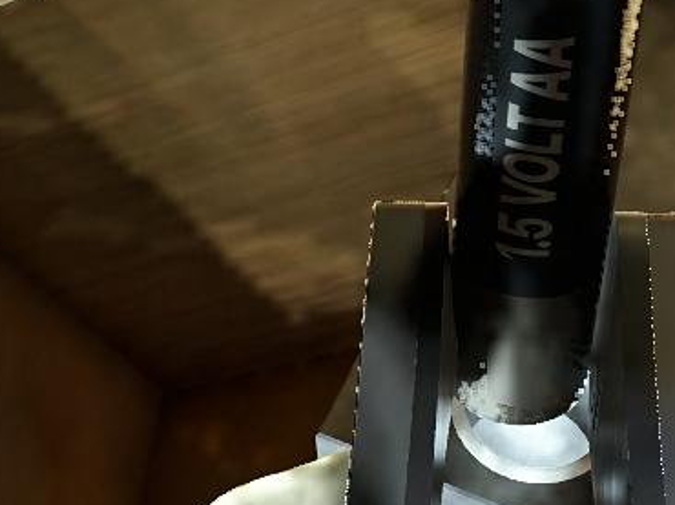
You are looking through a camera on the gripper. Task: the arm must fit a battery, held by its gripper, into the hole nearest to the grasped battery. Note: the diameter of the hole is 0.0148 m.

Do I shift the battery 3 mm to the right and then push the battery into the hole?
Not yet. Tilt the battery's rear end 14.7° nearer to the camera, pivoting on its leading end. Then make that move, and slide it straight in.
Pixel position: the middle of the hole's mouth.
(537, 402)
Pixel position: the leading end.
(514, 383)
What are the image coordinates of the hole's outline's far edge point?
(545, 339)
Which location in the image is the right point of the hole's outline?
(609, 413)
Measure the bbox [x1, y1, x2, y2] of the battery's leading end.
[445, 335, 581, 436]
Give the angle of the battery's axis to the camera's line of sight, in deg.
43.4
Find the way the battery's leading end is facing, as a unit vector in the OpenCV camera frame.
[-0.05, 0.78, 0.63]
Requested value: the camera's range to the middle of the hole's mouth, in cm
14.4 cm
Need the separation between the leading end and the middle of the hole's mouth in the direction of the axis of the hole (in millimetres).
4
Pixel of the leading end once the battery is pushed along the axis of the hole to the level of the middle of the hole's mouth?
(511, 401)
